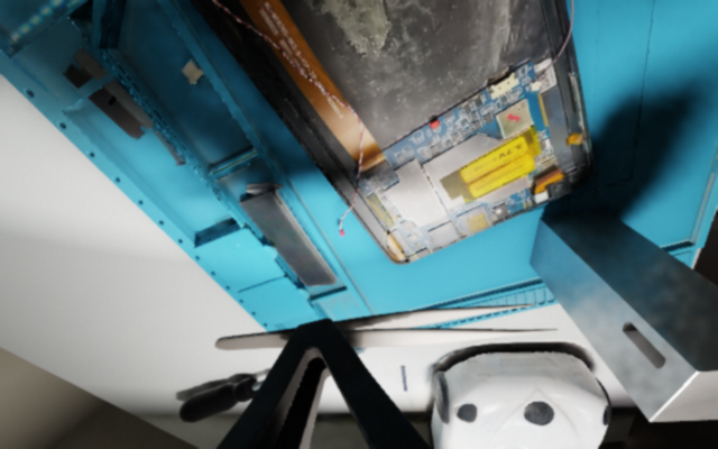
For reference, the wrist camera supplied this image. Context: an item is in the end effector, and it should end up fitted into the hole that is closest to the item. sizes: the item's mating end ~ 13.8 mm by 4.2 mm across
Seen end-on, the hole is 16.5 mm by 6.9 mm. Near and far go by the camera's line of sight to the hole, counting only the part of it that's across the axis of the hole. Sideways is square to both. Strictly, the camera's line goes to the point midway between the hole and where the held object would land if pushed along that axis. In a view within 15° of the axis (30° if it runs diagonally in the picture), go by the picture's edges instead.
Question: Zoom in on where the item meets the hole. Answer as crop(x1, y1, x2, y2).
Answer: crop(338, 69, 718, 449)
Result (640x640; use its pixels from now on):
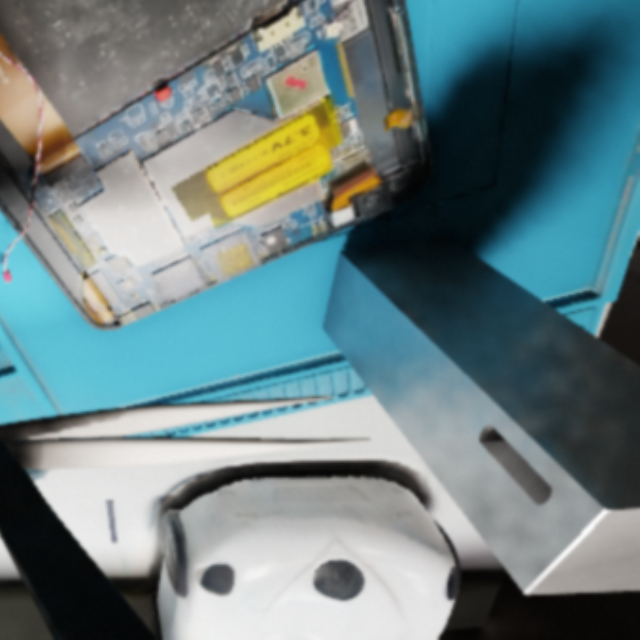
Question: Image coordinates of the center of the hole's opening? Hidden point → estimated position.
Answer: (512, 463)
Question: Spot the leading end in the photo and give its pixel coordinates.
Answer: (351, 416)
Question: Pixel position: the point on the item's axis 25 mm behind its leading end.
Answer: (238, 426)
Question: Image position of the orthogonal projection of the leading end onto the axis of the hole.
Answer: (357, 474)
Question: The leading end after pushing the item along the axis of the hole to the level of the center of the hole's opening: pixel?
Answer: (508, 403)
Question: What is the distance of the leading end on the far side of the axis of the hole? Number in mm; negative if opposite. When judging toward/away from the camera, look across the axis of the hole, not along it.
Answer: -6.9
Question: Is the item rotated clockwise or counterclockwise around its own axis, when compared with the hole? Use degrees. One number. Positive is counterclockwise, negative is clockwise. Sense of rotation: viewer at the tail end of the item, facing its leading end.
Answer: 9.0
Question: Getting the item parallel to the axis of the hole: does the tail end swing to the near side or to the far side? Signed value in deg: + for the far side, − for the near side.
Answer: 1.7
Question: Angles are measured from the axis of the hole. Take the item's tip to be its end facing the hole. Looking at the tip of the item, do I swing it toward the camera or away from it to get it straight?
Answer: Toward
